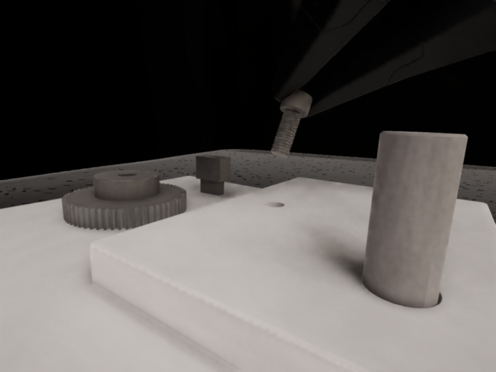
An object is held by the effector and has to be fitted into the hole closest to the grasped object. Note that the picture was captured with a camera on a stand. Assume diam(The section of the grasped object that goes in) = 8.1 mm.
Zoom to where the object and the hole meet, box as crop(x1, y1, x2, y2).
crop(220, 90, 380, 250)
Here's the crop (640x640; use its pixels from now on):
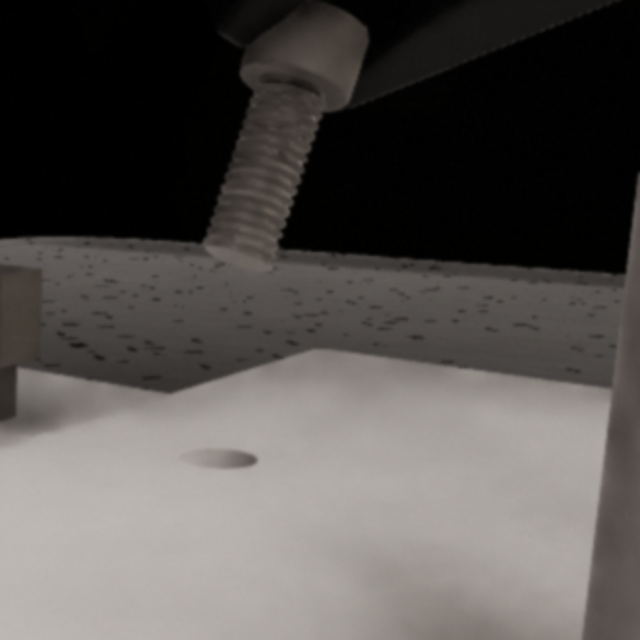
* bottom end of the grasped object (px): x=236, y=258
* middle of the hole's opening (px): x=217, y=456
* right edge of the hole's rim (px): x=257, y=459
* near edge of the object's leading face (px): x=239, y=251
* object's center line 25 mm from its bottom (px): x=305, y=49
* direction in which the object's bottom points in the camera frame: [-0.32, 0.94, -0.07]
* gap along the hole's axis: 23.1 mm
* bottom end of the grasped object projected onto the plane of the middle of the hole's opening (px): x=225, y=460
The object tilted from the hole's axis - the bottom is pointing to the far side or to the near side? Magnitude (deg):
near side, 18°
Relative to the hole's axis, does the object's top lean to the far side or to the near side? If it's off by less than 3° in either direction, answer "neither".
far side
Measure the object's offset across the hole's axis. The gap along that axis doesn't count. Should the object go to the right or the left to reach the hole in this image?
The left
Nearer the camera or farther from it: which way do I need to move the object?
Farther from it.
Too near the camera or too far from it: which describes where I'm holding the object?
Too near the camera.
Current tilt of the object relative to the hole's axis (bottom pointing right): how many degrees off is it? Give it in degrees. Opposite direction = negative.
-15
